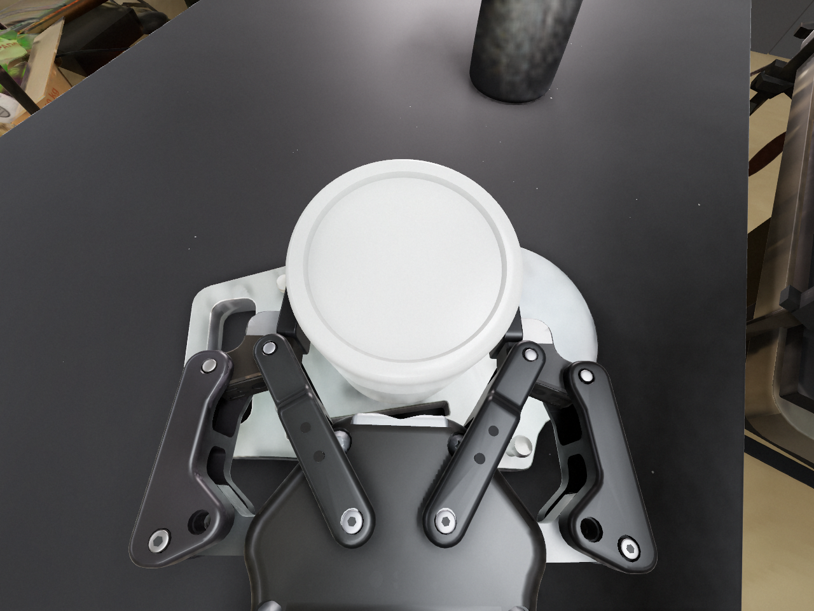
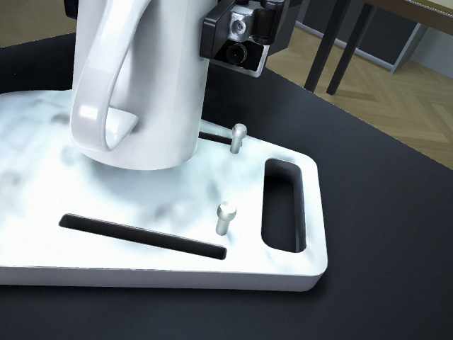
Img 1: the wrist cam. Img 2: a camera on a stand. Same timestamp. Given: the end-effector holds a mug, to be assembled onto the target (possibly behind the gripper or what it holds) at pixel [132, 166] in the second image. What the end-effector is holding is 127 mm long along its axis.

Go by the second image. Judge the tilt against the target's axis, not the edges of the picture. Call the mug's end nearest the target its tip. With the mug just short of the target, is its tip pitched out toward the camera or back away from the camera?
Out toward the camera

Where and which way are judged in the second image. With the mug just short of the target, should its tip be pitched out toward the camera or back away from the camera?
Back away from the camera

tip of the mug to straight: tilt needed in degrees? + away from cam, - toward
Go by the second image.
+12°

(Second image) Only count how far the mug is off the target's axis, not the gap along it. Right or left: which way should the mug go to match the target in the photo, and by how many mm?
Left, 2.3 mm

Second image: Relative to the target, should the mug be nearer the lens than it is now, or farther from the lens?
Nearer

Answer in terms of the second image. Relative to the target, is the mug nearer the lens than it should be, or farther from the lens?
Farther

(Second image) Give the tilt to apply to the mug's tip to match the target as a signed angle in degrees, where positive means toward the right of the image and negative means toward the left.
+5°

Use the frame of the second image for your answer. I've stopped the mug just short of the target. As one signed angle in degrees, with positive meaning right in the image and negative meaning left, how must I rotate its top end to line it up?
-5°
